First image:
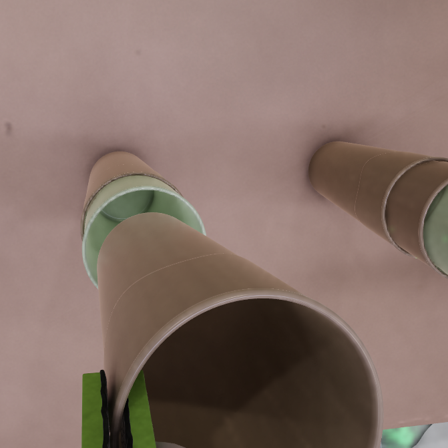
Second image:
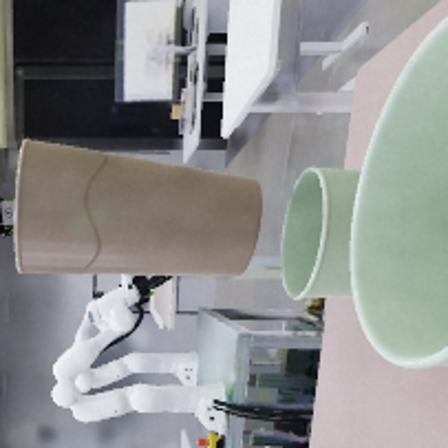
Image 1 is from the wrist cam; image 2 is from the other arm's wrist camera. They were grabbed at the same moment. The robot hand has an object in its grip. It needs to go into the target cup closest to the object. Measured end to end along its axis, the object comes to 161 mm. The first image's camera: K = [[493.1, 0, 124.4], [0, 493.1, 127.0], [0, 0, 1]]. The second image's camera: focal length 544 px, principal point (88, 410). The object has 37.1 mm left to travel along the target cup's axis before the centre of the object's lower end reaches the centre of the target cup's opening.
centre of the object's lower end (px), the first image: (149, 263)
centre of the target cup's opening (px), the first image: (145, 248)
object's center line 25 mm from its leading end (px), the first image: (158, 278)
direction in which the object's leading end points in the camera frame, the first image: [-0.16, -0.05, 0.99]
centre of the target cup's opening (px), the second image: (300, 235)
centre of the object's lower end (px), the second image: (247, 228)
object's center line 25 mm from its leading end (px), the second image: (212, 225)
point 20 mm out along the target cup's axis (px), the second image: (271, 235)
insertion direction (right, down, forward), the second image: [1.00, 0.03, -0.05]
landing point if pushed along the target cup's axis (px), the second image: (299, 229)
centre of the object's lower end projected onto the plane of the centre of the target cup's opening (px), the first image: (141, 242)

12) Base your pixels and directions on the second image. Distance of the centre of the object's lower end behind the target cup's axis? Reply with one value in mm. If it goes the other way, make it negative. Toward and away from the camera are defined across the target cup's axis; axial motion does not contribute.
3

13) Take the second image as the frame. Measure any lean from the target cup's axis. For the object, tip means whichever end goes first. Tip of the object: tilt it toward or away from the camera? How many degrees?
Toward, 3°

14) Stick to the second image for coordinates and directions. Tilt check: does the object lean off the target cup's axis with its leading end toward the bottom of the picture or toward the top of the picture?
down

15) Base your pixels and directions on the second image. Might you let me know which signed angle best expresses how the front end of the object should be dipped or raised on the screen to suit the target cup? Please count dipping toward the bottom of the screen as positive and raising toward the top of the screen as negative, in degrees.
-4°

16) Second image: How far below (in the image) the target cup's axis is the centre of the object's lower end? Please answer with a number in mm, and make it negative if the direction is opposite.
-4
